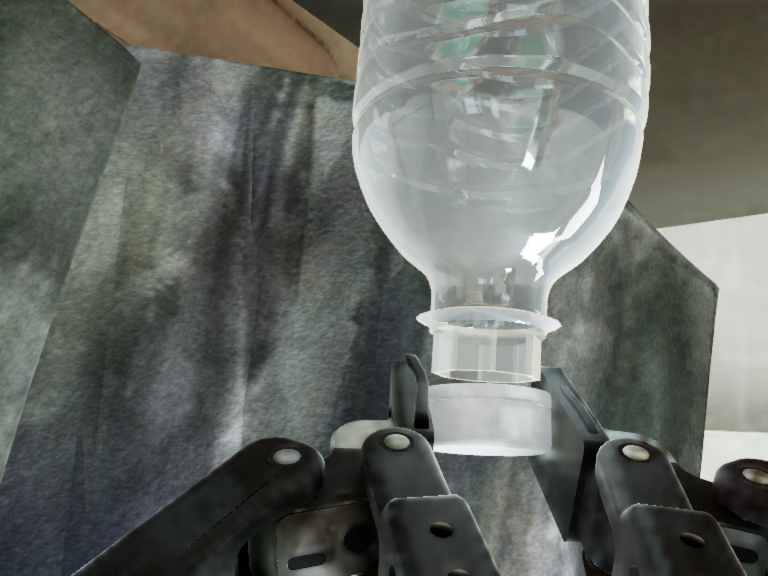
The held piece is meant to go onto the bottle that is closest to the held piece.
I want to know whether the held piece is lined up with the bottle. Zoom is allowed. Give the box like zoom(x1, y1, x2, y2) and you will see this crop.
zoom(380, 290, 600, 510)
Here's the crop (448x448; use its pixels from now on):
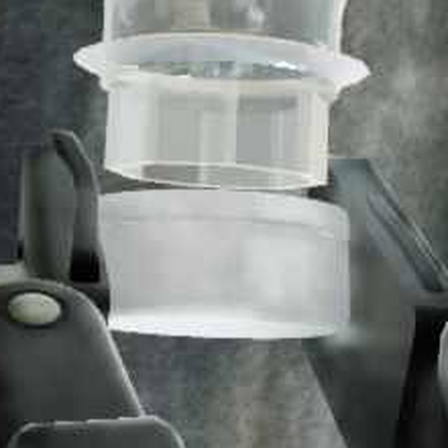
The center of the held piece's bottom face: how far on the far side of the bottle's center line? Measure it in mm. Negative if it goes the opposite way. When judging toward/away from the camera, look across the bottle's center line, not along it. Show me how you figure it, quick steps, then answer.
Leading end at (210, 211), bottle at (216, 176)
Gap along the axis ≈ 3.5 mm
Pushed straight on, it lands at (212, 178)
Its miss has a component of 1.9 px farther from the camera
Scale that way ≈ 1.09 px/mm
Offset = 1.9 / 1.09 = 1.7 mm
So: +1.7
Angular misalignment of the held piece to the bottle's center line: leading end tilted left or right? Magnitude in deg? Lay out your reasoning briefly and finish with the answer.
Leading end at (210, 211)
10 mm back along its center line: (209, 307)
If it were straight, that would be at (206, 307)
The difference has a component of 3.1 px right
At about 9.66 px/mm, that's 3.1 / 9.66 = 0.3 mm
Its back end leans asin(0.3 / 10) = 2° that way, so its leading end points left
So: 2° left
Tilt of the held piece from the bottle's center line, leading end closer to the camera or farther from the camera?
Farther
